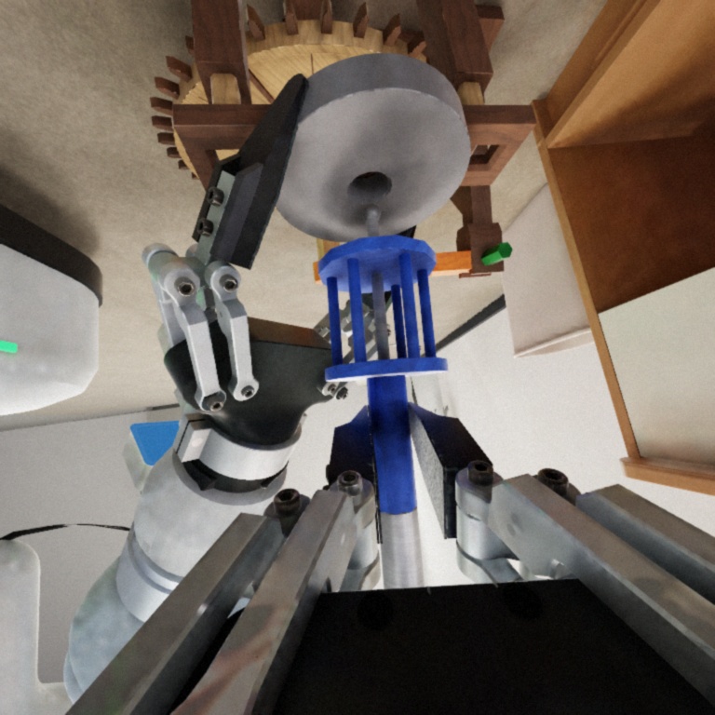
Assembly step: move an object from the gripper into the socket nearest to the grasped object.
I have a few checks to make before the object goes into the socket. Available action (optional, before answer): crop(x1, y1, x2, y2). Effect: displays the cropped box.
crop(260, 140, 400, 280)
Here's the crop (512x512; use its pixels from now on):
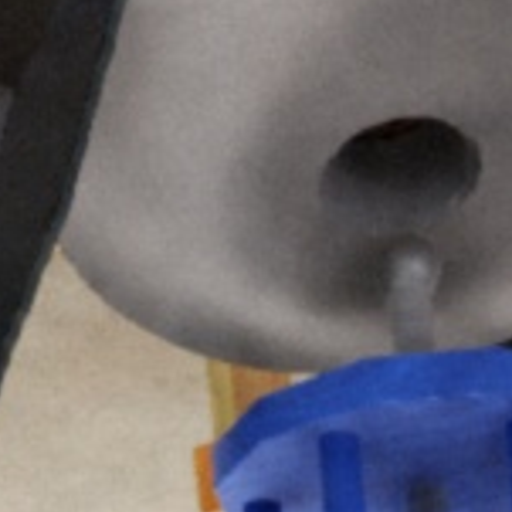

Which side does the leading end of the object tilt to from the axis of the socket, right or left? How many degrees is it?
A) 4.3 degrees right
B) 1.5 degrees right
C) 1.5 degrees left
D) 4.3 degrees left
A

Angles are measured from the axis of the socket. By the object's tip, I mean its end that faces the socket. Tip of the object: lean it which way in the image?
Left

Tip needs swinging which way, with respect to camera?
Away from the camera.

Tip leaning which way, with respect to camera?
Toward the camera.

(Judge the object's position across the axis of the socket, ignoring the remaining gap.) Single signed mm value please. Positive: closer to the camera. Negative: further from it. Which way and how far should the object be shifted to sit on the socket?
9

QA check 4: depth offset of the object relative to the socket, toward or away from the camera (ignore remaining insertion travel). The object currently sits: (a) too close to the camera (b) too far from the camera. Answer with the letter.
b

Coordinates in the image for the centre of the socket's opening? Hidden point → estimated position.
[400, 179]

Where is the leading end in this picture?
[404, 238]

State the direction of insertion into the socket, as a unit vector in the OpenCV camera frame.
[-0.14, -0.97, 0.18]

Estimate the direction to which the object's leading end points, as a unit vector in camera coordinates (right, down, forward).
[-0.08, -0.99, 0.11]

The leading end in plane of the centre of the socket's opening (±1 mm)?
yes

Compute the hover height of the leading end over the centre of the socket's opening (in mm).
1 mm

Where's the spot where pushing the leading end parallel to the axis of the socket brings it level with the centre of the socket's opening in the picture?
[403, 233]

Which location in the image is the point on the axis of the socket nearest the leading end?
[401, 185]

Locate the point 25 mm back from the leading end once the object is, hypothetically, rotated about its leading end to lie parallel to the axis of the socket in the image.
[435, 427]
